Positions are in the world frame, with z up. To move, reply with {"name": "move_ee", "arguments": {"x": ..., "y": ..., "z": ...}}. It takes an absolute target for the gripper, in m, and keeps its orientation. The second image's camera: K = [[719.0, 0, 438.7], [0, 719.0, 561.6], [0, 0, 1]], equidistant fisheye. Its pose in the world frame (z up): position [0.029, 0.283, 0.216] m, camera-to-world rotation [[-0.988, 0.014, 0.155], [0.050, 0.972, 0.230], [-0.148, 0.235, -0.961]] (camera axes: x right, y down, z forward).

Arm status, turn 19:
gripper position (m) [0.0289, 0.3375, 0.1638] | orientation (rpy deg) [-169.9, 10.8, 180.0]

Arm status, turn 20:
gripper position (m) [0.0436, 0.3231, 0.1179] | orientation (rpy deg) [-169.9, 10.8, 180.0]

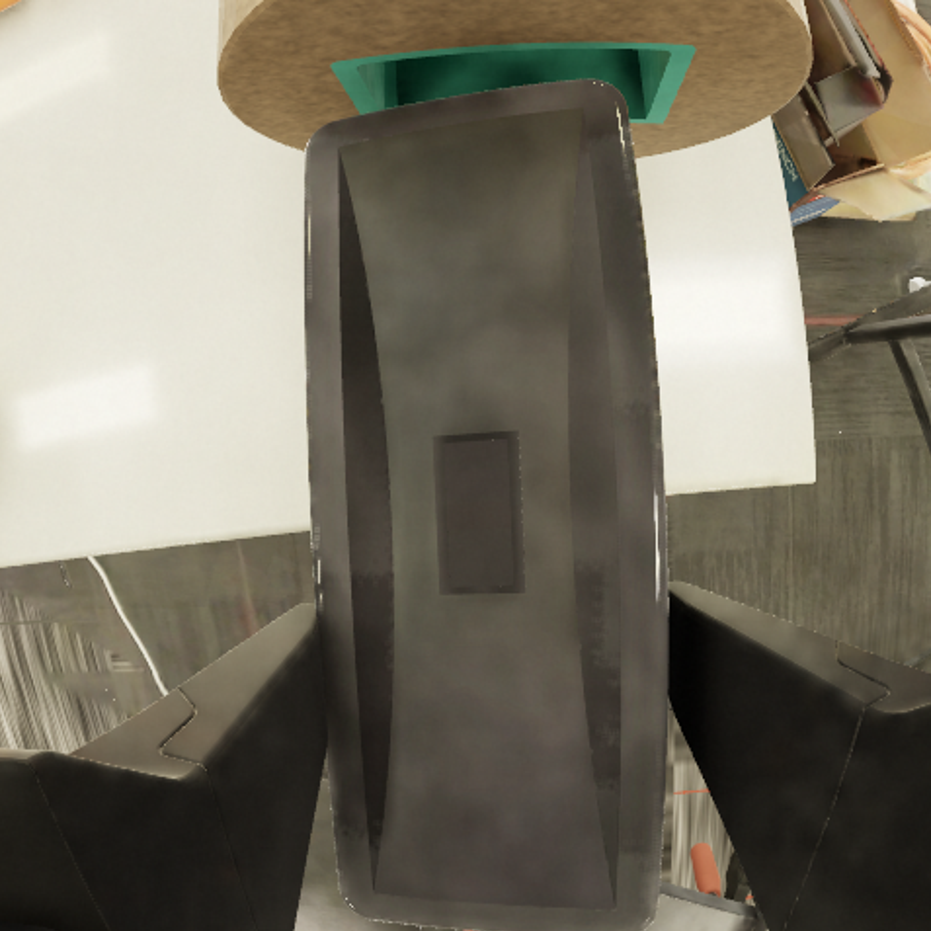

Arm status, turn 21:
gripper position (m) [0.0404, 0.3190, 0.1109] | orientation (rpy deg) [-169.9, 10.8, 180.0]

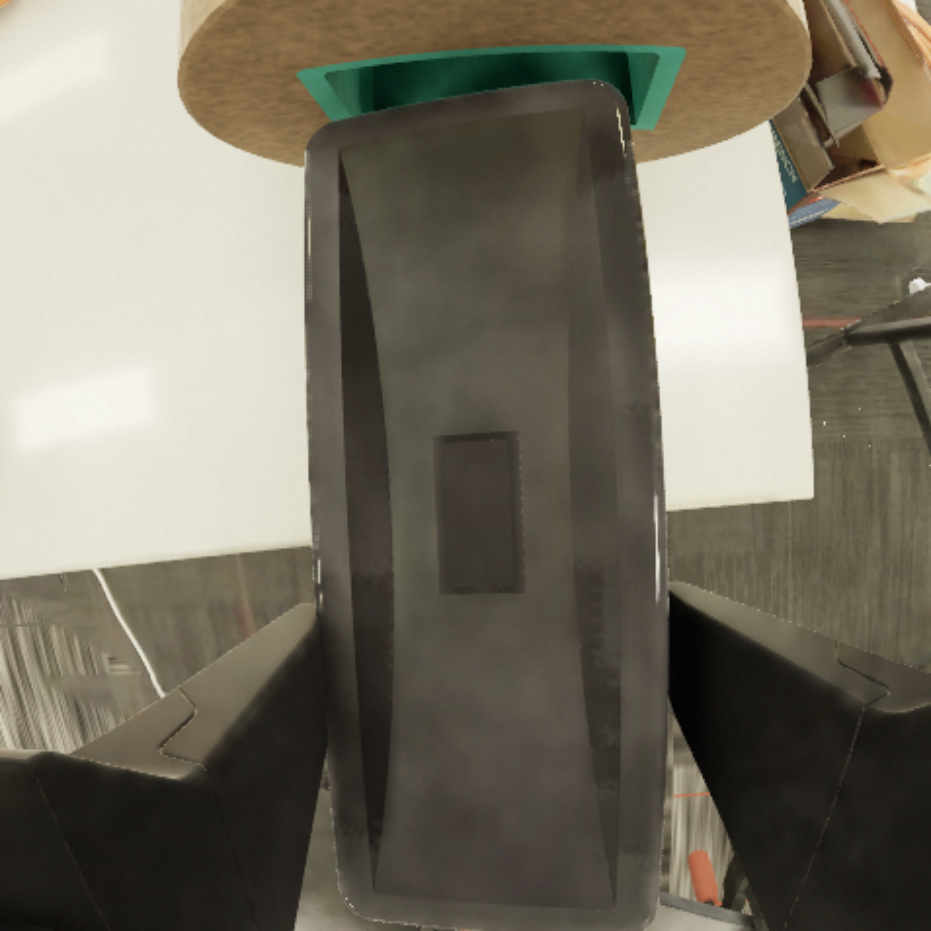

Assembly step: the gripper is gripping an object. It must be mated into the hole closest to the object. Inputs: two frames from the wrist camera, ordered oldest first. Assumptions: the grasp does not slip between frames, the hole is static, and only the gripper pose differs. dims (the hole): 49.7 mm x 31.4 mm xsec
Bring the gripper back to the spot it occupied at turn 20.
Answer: {"name": "move_ee", "arguments": {"x": 0.0436, "y": 0.3231, "z": 0.1179}}
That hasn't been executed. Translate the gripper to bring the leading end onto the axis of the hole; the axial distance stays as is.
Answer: {"name": "move_ee", "arguments": {"x": 0.0371, "y": 0.3190, "z": 0.1126}}
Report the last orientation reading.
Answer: [-169.9, 10.8, 180.0]
